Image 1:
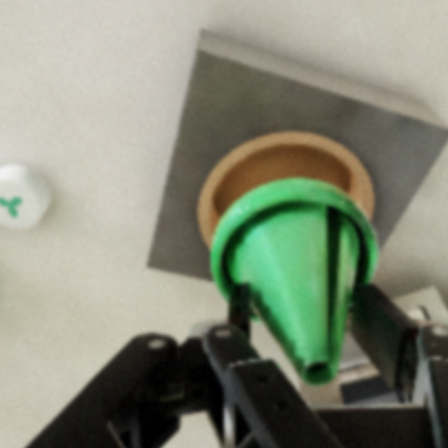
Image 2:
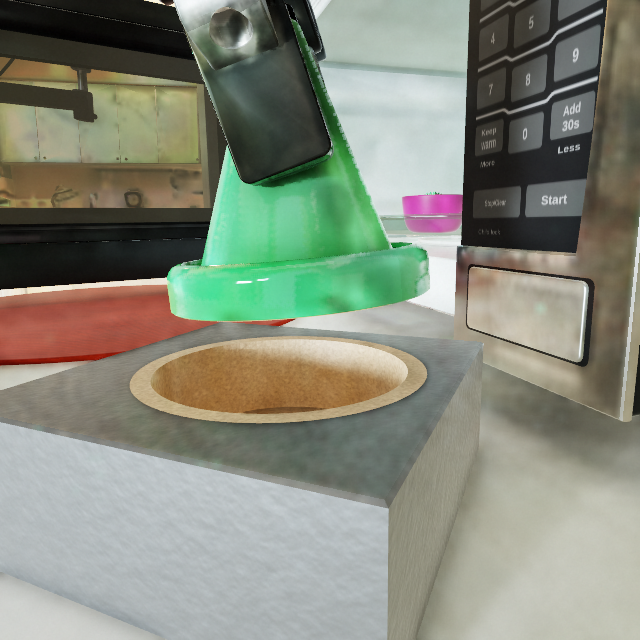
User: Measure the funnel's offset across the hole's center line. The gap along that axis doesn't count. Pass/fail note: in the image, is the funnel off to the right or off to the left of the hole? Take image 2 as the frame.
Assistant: Off to the right
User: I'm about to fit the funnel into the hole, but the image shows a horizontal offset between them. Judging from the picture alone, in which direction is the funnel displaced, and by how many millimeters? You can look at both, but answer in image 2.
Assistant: Right, 6.2 mm.
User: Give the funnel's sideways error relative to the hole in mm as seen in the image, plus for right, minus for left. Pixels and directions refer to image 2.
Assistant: +6.2 mm
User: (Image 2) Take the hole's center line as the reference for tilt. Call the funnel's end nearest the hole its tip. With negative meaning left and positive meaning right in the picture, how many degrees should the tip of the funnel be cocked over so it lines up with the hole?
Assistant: -4°
